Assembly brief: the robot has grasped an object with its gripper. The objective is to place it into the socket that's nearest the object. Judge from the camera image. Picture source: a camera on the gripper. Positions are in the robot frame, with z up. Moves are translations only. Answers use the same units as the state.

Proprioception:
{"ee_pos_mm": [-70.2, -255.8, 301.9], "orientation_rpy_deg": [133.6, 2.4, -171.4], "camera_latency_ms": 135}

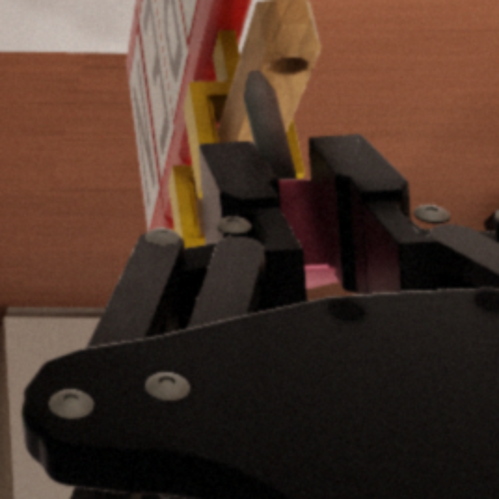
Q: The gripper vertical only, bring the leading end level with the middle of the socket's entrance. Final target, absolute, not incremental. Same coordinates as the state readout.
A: [-70.2, -255.8, 299.6]

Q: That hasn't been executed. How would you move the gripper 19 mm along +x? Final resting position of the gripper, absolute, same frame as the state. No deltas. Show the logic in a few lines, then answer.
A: Now at [-70.2, -255.8, 301.9]
Move by [19.0, 0.0, 0.0]
x: -70.2 + 19.0 = -51.2
y: -255.8 + 0.0 = -255.8
z: 301.9 + 0.0 = 301.9
Answer: [-51.2, -255.8, 301.9]

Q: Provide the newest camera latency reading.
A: 135 ms
